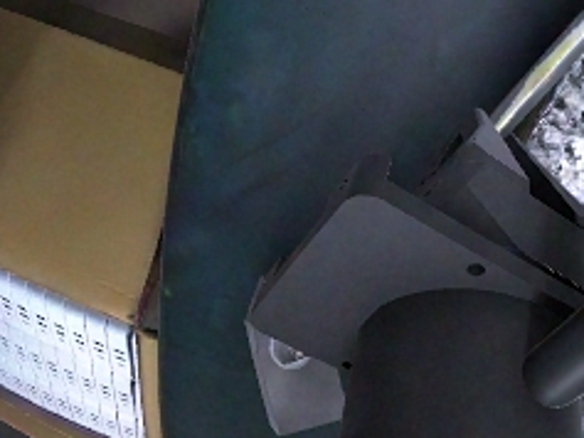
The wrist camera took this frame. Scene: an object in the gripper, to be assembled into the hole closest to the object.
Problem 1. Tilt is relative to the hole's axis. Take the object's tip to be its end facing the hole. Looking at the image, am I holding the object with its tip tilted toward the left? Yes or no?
Yes
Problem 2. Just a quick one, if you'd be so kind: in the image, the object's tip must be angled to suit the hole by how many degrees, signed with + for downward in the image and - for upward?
-34°
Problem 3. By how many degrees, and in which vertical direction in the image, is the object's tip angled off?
34° down
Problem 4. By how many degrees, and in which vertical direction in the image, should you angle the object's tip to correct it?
34° up
